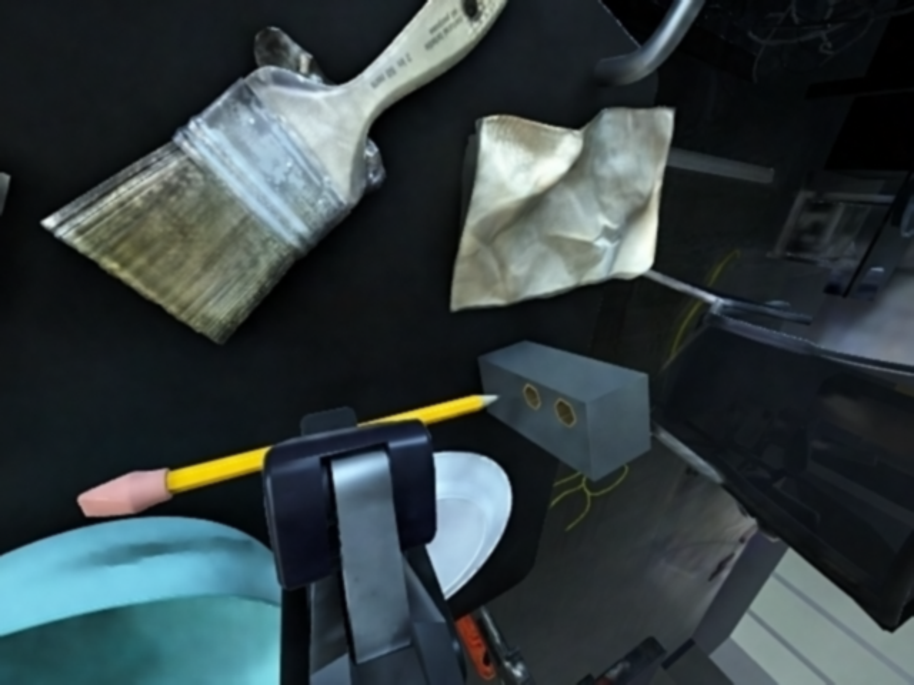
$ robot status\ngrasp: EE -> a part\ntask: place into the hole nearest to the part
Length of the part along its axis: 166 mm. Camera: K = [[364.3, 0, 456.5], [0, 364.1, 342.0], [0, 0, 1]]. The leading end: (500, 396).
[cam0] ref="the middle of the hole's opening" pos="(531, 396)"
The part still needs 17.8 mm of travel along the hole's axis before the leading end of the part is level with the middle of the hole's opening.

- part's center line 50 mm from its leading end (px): (413, 419)
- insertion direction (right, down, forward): [0.88, -0.28, 0.39]
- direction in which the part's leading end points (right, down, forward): [0.88, -0.15, 0.46]
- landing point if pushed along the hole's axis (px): (527, 385)
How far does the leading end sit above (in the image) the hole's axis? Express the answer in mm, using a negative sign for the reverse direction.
+6.6
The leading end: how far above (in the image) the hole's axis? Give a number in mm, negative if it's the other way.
+6.6
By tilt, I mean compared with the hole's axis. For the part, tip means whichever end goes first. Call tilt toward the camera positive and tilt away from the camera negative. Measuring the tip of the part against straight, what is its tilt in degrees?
-6°
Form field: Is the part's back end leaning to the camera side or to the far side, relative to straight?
The back end leans 6° to the camera side.
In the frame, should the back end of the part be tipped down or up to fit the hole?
down
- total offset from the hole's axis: 6.6 mm
